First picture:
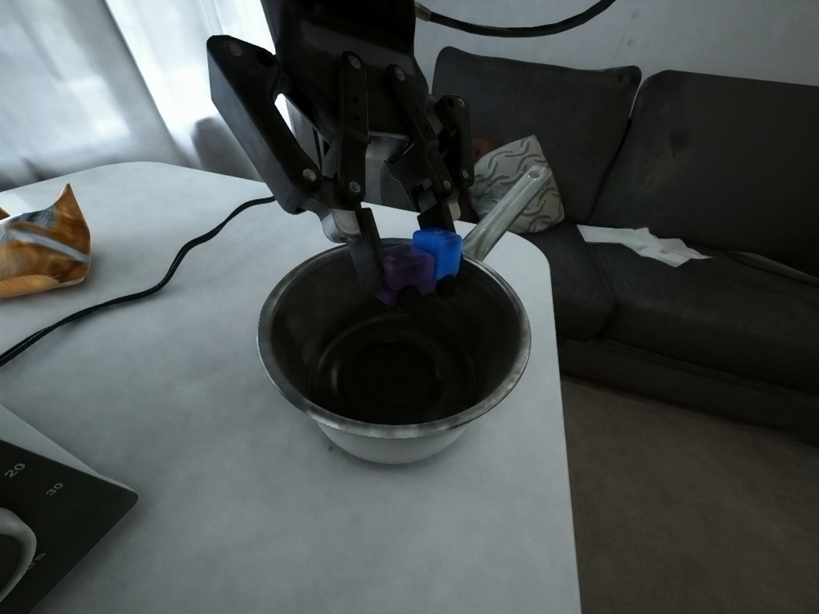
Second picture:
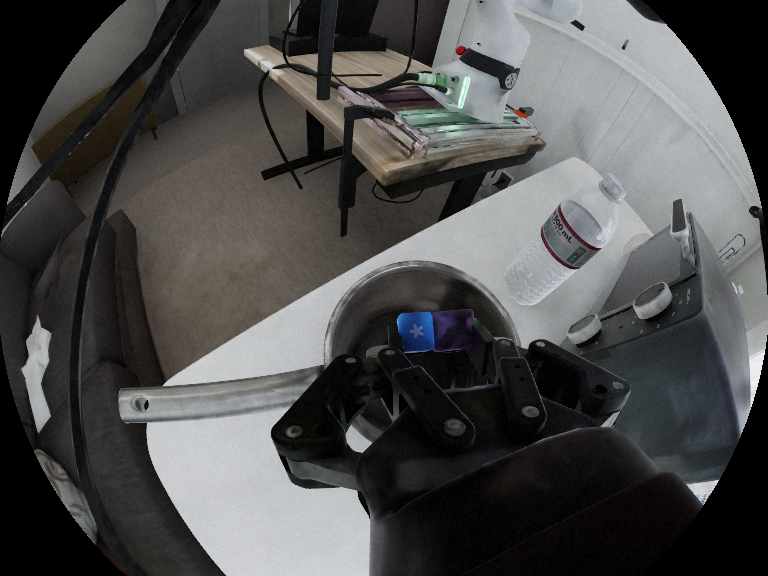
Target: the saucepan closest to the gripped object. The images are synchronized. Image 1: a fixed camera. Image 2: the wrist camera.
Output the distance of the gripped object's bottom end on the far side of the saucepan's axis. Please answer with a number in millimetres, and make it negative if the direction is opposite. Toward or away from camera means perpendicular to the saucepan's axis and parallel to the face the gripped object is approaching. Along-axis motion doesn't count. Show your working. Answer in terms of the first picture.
The first picture: leading end at [415, 297], saucepan at [398, 303]
The second picture: leading end at [429, 335], saucepan at [434, 350]
Let g be the gap along the axis, d the offset away from the first picture's camera, and s the offset to the right in the first picture
s ≈ 9.9 mm
In the first picture it looks 3.8 mm out along the axis: 0.73 g + 0.68 d - 0.03 s = 3.8
In the second picture it looks 3.8 mm out along the axis: 0.41 g - 0.88 d - 0.24 s = 3.8
Solving: g = 8.5 mm, d = -3.1 mm
=> -3.1
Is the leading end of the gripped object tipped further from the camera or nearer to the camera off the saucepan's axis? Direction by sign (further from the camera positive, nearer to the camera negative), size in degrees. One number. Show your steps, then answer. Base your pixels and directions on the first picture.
If it were straight, the gripped object would be seen about 48° from end-on
It's seen about 62° from end-on
Its back end leans 62 - 48 = 14° further from the camera, so its leading end points nearer to the camera
=> -14
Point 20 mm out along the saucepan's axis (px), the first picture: [399, 276]
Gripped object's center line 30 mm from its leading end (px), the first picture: [419, 246]
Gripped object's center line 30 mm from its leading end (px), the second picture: [438, 329]
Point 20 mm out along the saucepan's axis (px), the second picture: [444, 342]
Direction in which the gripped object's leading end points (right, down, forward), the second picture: [0.00, 0.30, 0.95]
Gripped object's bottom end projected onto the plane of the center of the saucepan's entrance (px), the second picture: [426, 339]
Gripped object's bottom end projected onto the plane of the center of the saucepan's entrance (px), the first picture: [414, 307]
